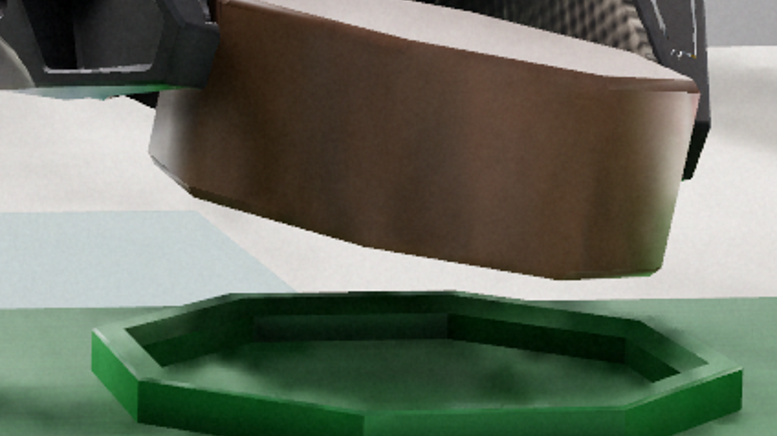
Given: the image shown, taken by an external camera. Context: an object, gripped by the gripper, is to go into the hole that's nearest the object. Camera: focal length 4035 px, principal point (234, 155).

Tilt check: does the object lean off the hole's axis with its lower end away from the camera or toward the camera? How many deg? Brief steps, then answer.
If it were straight, the object would be seen about 81° from end-on
It's seen about 83° from end-on
Its rear end leans 83 - 81 = 2° away from the camera, so its lower end points toward the camera
Answer: Toward, 2°
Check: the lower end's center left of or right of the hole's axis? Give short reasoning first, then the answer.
Lower end at (399, 220), hole at (413, 345)
Gap along the axis ≈ 10.4 mm
Pushed straight in, it lands at (396, 333)
Its miss has a component of 17.1 px left
Scale that way ≈ 11.17 px/mm
Offset = 17.1 / 11.17 = 1.5 mm
Answer: Left
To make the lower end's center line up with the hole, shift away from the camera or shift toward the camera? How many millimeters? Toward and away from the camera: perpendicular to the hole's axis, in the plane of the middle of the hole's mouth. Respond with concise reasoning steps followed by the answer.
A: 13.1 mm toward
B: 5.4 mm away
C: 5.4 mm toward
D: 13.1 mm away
Lower end at (399, 220), hole at (413, 345)
Gap along the axis ≈ 10.4 mm
Pushed straight in, it lands at (396, 333)
Its miss has a component of 11.4 px away from the camera
Scale that way ≈ 2.12 px/mm
Offset = 11.4 / 2.12 = 5.4 mm
Answer: C
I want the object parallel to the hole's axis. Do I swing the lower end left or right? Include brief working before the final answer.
Lower end at (399, 220)
10 mm back along its center line: (422, 111)
If it were straight, that would be at (403, 109)
The difference has a component of 19.7 px right
At about 11.17 px/mm, that's 19.7 / 11.17 = 1.8 mm
Its rear end leans asin(1.8 / 10) = 10° that way, so its lower end points left
Answer: Right
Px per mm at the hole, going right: 11.3
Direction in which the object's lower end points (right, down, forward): [-0.20, 0.97, 0.12]
